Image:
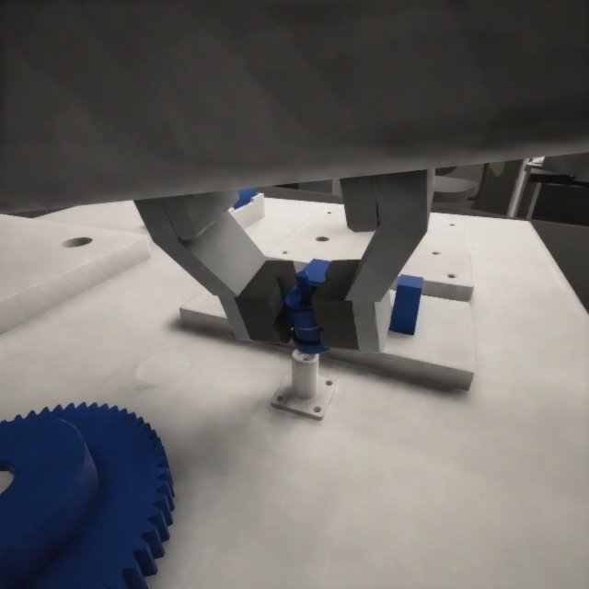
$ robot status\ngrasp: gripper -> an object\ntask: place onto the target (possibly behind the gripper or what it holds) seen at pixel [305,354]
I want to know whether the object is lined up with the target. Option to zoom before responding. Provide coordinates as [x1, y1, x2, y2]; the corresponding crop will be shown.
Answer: [240, 250, 400, 410]
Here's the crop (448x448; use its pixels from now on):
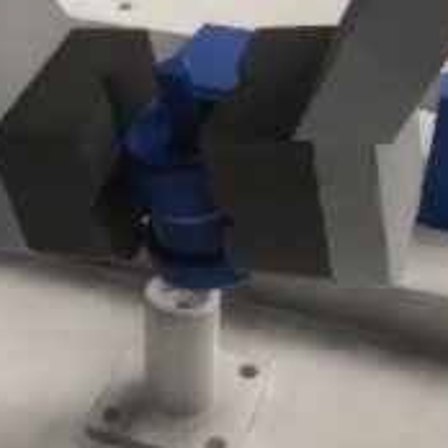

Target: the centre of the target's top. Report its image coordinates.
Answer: (182, 290)

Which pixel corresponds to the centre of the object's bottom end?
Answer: (213, 246)

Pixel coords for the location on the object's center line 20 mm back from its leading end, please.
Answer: (174, 80)

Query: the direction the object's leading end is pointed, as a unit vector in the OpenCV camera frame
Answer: [0.21, 0.82, 0.53]

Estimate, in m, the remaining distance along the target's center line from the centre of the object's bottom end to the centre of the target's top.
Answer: 0.0085 m

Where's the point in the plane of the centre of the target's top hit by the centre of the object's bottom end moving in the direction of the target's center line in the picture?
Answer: (211, 312)

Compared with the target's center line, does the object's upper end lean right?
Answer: No

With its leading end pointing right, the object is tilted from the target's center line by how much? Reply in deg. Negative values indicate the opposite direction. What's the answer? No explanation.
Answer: 12

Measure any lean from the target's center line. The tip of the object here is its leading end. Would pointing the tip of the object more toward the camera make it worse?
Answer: No

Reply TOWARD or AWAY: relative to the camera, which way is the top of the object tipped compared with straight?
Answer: TOWARD

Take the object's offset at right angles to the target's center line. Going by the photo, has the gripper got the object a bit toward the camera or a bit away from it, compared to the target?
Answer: A bit toward the camera, 3.5 mm.

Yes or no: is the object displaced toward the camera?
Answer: Yes
